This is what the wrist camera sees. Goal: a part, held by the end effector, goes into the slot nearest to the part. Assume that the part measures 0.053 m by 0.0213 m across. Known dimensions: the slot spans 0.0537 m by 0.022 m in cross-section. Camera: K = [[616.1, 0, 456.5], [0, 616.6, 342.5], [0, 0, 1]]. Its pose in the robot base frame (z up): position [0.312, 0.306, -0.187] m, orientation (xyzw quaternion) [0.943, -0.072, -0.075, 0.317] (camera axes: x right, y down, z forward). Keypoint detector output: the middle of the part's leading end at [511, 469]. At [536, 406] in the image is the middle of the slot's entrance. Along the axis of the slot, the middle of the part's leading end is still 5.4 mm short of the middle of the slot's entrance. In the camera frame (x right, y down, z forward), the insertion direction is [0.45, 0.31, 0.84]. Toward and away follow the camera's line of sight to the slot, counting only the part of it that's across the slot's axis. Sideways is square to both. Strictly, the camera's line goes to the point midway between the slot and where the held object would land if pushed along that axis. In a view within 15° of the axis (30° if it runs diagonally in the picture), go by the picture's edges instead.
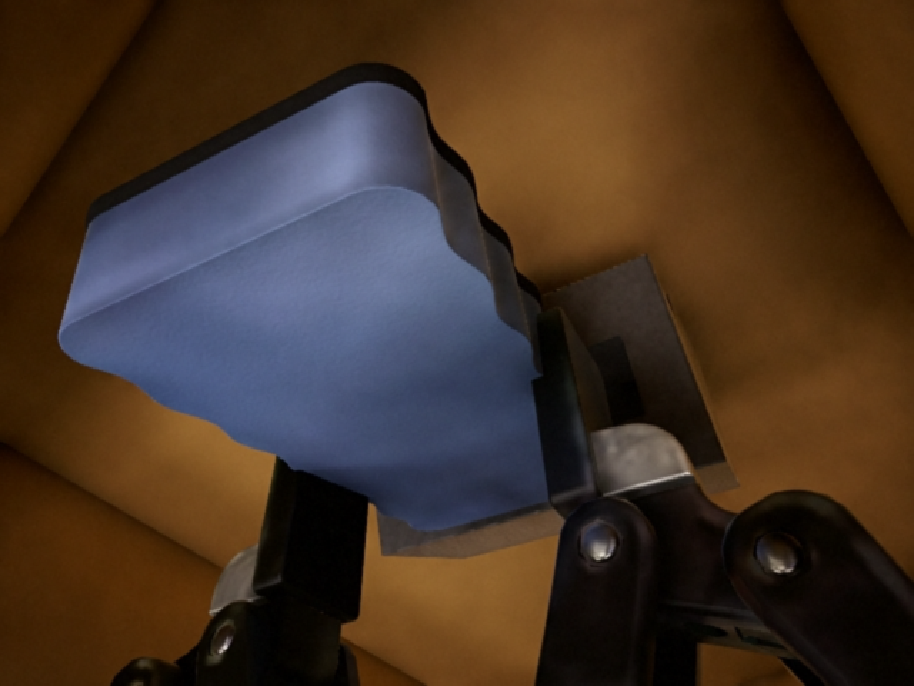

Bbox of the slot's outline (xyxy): [441, 334, 647, 474]
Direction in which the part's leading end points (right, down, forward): [0.40, 0.46, 0.79]
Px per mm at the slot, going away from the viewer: 3.5
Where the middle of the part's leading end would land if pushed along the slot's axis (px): [519, 471]
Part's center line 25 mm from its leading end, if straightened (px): [468, 453]
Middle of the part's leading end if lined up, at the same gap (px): [529, 401]

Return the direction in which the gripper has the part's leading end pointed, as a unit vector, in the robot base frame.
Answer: [0.21, -0.90, -0.38]

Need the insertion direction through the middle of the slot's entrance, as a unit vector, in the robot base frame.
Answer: [0.25, -0.82, -0.52]

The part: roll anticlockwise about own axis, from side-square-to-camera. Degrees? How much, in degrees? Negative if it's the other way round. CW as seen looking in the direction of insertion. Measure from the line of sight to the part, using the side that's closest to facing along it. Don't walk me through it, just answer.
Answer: -35

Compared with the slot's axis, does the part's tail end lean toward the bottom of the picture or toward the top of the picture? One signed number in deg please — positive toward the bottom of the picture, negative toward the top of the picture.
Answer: -9

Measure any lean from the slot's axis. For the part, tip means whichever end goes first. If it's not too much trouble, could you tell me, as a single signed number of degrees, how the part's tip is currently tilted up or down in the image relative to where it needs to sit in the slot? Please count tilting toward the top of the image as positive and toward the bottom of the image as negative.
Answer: -9°
